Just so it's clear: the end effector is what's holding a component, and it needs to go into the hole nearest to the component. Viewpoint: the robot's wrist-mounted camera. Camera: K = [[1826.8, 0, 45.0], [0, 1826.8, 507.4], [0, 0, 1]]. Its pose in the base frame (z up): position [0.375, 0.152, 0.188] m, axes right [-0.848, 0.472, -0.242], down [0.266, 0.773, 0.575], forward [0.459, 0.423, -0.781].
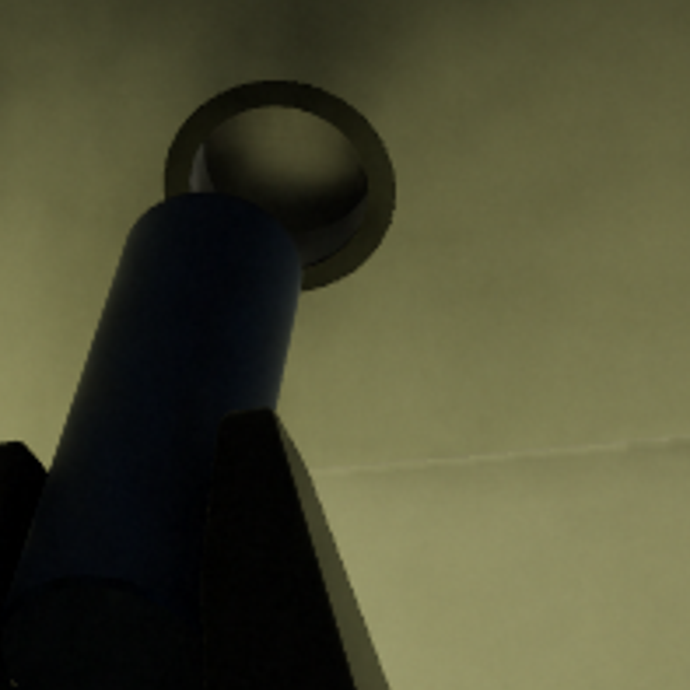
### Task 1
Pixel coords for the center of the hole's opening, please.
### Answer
(278, 190)

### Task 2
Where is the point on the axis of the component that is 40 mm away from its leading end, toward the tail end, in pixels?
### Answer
(130, 574)

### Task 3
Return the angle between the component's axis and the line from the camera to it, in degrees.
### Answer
35°

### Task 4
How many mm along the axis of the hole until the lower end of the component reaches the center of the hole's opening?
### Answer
16 mm

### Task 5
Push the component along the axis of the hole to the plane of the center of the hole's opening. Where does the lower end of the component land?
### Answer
(241, 186)

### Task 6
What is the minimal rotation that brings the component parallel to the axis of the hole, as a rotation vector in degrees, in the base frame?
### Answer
[6, -2, 0]

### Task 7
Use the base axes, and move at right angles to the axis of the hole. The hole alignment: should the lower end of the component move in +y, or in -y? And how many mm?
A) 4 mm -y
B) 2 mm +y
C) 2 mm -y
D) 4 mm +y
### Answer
B

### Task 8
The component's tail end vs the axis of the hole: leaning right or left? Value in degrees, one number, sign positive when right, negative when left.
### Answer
3

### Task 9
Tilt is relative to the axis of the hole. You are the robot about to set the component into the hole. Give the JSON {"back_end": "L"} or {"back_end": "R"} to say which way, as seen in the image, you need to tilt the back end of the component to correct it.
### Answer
{"back_end": "L"}

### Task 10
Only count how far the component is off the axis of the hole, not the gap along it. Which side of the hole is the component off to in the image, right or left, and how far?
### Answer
Left, 3 mm

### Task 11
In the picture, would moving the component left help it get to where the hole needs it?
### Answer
No

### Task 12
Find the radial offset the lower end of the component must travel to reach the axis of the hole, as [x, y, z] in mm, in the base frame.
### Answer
[-3.1, 1.8, 0.0]

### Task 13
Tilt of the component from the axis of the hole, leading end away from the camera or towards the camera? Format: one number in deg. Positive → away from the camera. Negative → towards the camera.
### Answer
-6

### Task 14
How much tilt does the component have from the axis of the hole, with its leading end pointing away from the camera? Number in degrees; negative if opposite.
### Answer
-6
